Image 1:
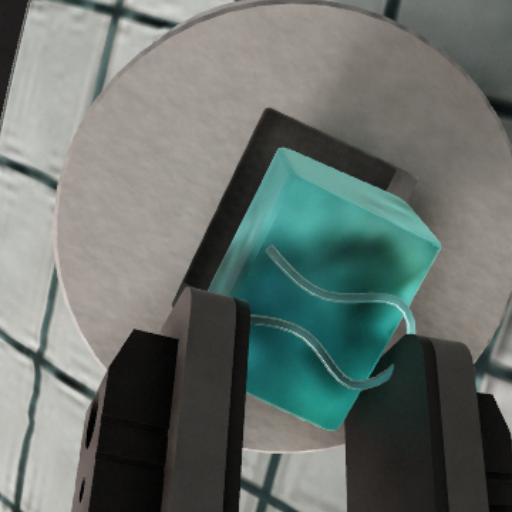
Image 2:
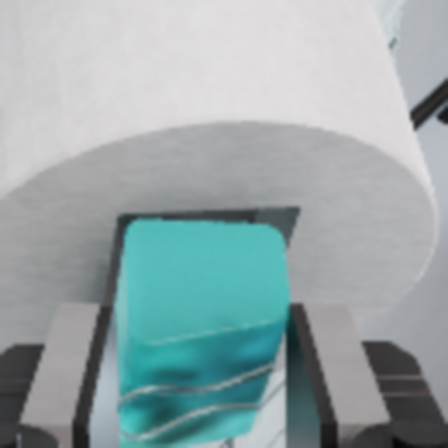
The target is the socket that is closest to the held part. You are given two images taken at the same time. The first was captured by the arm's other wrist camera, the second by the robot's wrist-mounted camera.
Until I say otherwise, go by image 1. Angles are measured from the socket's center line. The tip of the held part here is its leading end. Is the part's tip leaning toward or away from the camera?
It's leaning toward the camera.

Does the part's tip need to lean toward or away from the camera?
It needs to lean away from the camera.

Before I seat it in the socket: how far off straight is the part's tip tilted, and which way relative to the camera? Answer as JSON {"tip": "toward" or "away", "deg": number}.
{"tip": "toward", "deg": 6}

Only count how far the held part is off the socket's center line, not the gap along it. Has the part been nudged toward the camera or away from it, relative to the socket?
Away from it

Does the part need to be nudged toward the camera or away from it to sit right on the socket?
Toward it

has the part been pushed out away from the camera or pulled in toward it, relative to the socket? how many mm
pushed out away from the camera, 2 mm

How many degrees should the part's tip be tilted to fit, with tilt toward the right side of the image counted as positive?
3°

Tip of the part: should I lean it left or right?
Right.

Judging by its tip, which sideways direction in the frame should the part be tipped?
Right

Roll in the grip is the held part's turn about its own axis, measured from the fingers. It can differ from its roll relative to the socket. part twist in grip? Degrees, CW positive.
+8°

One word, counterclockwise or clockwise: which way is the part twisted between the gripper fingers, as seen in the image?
clockwise
